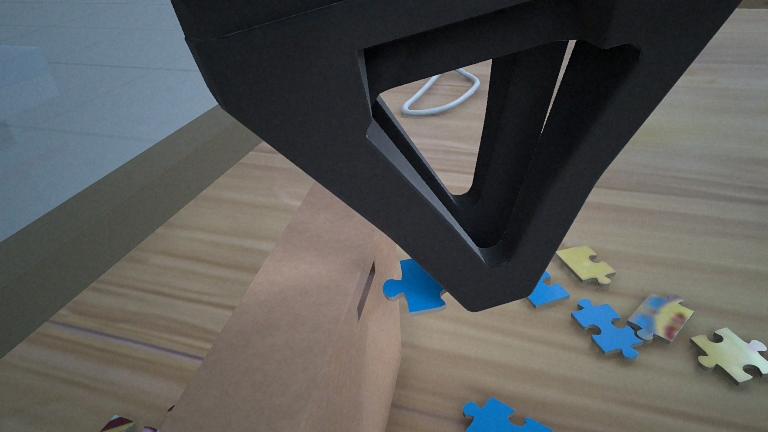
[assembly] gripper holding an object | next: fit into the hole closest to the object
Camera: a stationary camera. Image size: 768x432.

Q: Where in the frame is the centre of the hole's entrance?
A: (366, 289)
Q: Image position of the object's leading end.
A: (383, 291)
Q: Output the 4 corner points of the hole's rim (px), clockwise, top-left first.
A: (374, 259), (375, 272), (358, 321), (357, 308)
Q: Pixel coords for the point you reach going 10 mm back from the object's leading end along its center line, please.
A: (426, 283)
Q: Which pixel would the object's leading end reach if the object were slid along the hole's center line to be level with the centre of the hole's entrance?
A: (366, 290)
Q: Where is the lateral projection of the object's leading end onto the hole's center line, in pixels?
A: (383, 290)
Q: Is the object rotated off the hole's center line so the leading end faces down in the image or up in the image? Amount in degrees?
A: 15° down
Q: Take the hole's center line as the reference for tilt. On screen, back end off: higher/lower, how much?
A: Higher, 15°
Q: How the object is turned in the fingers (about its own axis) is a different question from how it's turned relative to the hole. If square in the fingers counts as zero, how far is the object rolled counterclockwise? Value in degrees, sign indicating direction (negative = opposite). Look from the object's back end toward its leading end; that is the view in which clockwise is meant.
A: +7
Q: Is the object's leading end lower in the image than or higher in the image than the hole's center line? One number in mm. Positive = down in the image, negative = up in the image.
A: +0.3
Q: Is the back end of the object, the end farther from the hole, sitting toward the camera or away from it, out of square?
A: Away from it
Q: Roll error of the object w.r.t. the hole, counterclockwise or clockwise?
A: Counterclockwise
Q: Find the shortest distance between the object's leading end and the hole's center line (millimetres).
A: 0.4
